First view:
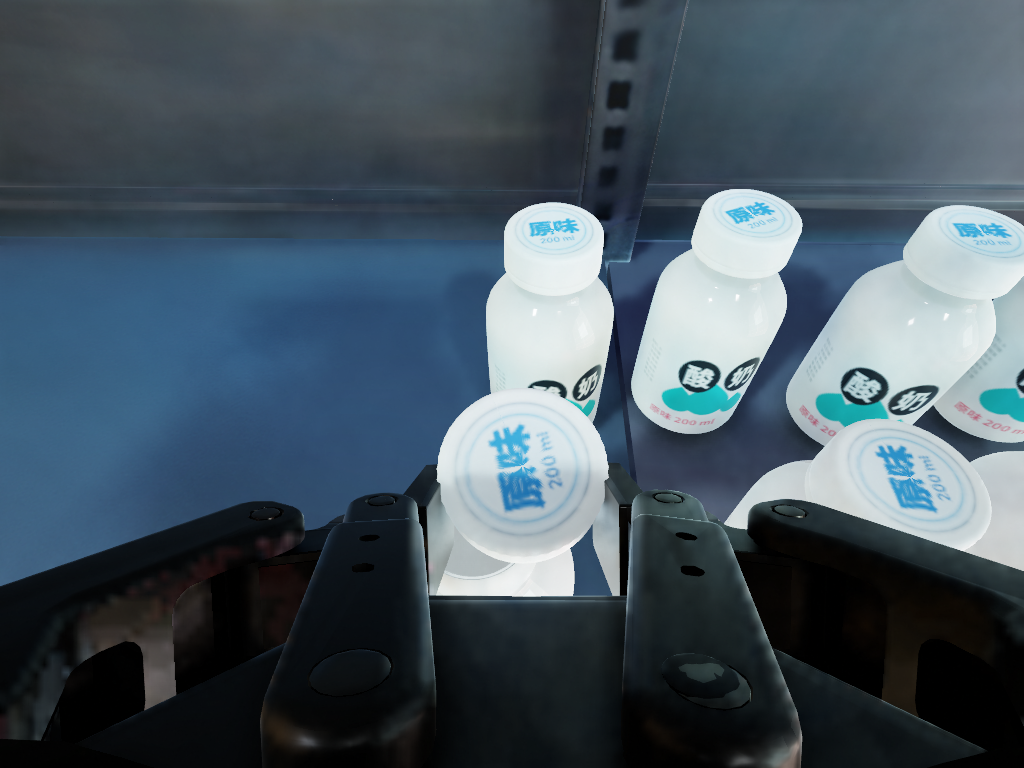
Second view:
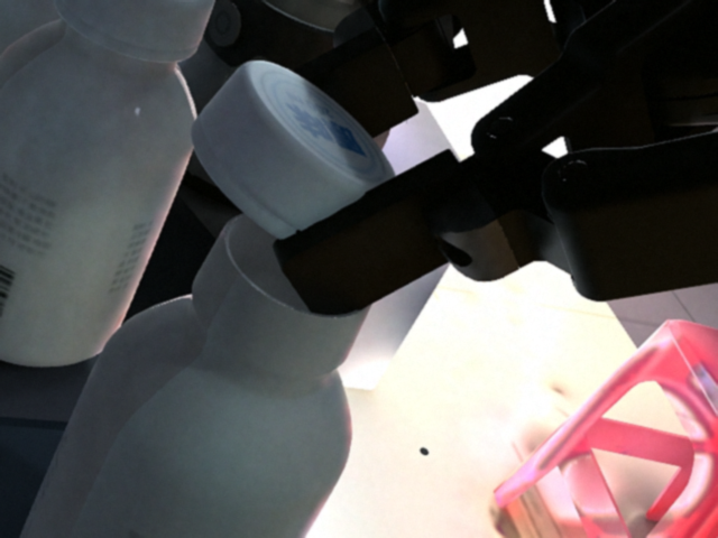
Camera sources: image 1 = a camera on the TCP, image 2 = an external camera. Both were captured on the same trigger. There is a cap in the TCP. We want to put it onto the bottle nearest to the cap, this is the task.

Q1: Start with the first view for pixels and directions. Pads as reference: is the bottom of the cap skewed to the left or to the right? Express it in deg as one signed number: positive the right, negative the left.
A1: 0
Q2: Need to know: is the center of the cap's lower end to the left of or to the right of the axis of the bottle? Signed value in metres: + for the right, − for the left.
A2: +0.0129
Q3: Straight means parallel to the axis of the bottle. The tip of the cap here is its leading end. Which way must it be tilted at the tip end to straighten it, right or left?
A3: left
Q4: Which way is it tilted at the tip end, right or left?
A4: right
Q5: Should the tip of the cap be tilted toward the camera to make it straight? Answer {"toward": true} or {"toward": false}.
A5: {"toward": true}
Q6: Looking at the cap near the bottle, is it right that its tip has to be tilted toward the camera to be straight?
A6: Yes
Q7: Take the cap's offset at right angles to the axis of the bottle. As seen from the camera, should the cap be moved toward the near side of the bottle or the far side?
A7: near
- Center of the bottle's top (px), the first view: x=474, y=518
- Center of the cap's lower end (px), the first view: x=522, y=481
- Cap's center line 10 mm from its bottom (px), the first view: x=522, y=472
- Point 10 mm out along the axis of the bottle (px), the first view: x=472, y=501
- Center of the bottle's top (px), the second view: x=300, y=262
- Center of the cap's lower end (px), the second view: x=271, y=186
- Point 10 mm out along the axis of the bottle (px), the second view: x=320, y=224
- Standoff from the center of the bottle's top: 0.0085 m
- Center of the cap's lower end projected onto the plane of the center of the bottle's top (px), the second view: x=255, y=219
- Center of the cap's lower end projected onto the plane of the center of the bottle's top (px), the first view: x=522, y=495
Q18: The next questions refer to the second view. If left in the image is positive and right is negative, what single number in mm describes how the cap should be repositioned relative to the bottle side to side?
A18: -11.9 mm
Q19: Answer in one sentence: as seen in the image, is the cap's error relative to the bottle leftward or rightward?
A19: Its error is leftward.
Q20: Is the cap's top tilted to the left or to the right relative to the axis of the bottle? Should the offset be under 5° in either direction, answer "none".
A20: Right
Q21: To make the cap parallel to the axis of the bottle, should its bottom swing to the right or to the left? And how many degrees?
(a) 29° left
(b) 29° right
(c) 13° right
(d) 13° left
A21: c
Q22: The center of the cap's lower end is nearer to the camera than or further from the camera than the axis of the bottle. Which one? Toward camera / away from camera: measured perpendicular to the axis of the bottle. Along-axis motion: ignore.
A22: Further
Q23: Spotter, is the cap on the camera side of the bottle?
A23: No
